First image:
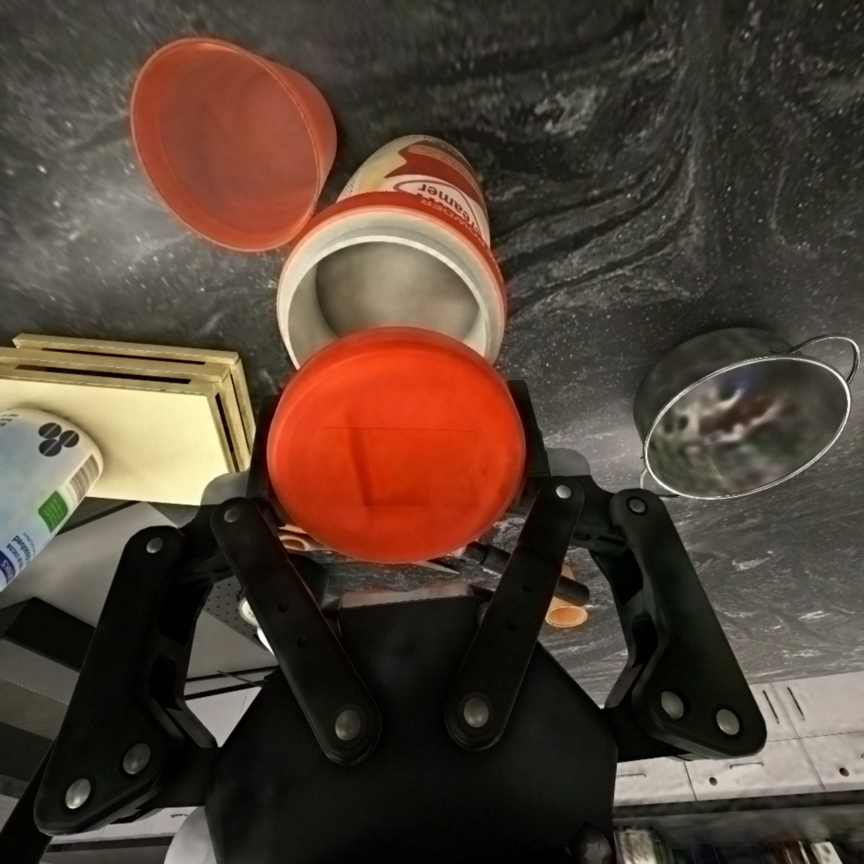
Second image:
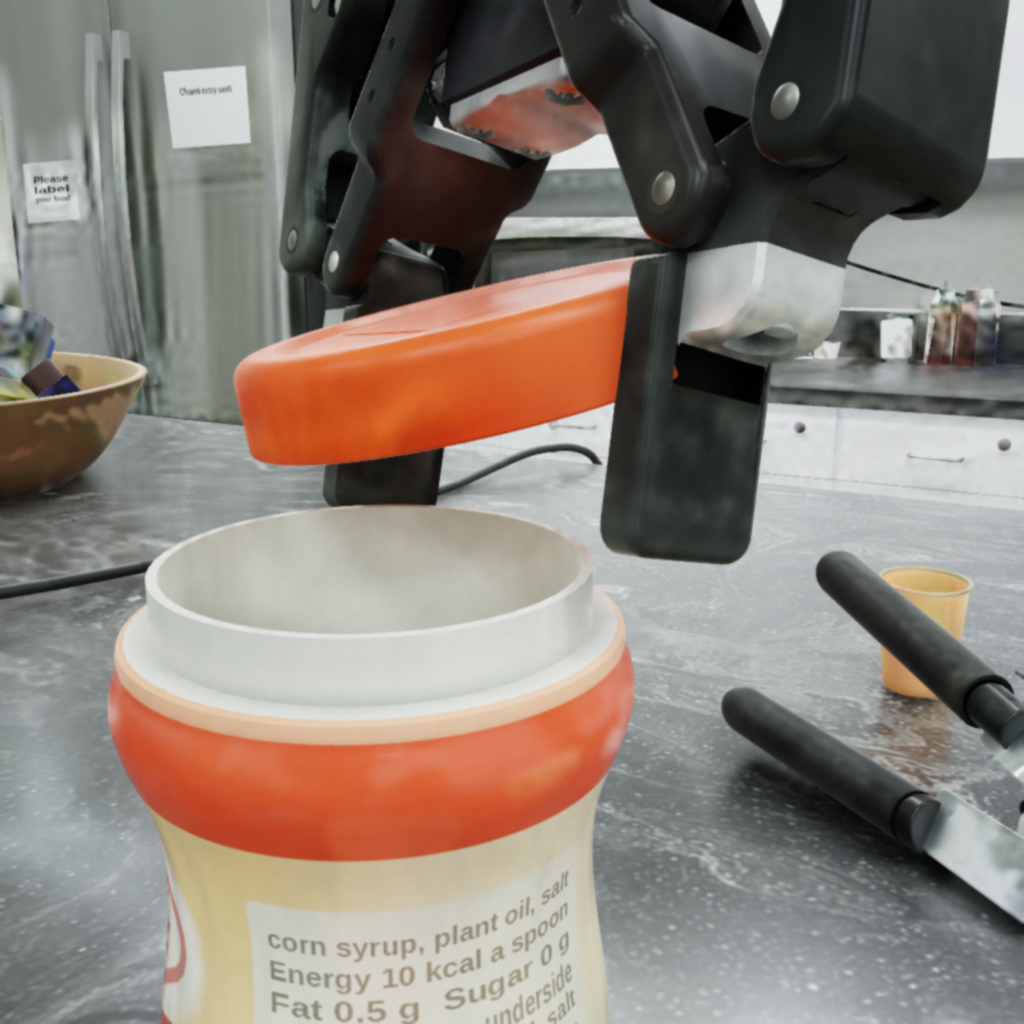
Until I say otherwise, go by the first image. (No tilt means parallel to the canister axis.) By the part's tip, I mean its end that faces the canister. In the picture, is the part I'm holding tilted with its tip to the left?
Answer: Yes

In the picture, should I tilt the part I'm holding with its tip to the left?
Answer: No

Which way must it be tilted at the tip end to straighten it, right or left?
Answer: right

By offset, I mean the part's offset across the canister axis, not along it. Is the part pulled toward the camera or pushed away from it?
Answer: pushed

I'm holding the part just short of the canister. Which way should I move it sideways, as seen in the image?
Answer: Left.

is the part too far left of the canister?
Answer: no

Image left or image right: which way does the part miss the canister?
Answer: Image right

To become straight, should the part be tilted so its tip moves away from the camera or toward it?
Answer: It should be tilted so its tip moves toward the camera.

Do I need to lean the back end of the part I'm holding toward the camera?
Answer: No.

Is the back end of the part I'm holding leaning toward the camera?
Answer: Yes.
